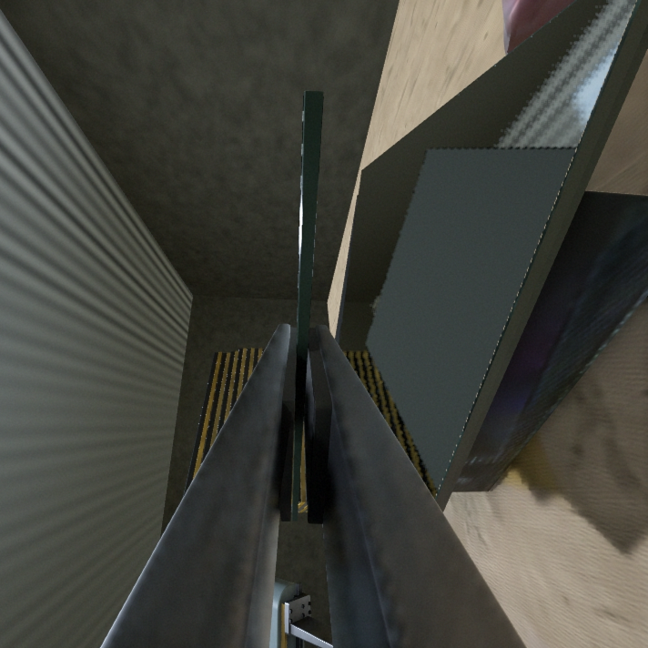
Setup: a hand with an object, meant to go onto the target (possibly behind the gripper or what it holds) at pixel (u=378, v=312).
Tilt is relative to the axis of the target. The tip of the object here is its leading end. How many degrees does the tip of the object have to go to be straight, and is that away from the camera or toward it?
3.5°, away from the camera
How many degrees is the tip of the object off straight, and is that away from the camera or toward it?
3.5°, toward the camera
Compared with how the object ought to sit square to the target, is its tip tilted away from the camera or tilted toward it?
Toward it
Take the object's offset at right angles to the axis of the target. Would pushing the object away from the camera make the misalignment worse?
Yes
